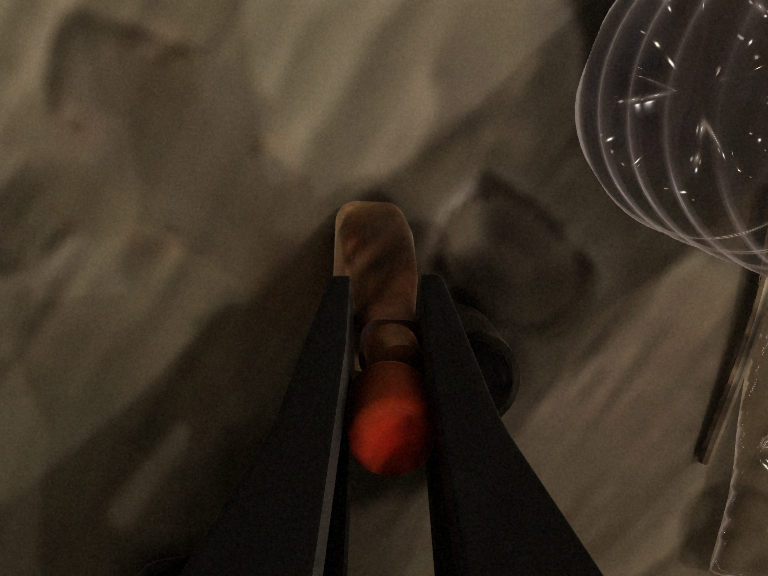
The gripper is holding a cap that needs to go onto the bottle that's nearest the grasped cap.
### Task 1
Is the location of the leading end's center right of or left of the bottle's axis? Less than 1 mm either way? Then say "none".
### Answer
Left
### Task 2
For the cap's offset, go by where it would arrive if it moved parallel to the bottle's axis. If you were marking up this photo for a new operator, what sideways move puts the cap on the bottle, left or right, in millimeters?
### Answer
Right, 3 mm
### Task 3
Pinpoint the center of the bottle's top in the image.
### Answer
[398, 372]
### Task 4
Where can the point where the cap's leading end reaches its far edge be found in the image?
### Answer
[399, 431]
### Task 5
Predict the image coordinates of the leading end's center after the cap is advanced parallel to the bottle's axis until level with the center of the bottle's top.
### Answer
[386, 387]
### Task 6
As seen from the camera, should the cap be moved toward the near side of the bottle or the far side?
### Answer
near
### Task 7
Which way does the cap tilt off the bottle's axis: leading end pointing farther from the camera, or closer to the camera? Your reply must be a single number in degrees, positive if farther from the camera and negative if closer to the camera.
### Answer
1.9
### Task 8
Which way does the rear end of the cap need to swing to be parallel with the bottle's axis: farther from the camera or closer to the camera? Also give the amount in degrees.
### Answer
1.9° farther
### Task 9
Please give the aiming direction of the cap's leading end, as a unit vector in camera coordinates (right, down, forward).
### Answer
[-0.02, -0.30, 0.95]
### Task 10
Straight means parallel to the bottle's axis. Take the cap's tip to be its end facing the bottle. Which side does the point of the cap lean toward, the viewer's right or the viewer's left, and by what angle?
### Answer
The viewer's right, 5.1°
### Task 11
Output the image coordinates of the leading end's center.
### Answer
[388, 396]
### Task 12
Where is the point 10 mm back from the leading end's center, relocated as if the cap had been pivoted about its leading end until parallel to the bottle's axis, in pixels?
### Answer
[397, 428]
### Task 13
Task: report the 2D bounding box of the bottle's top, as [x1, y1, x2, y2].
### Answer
[368, 344, 427, 399]
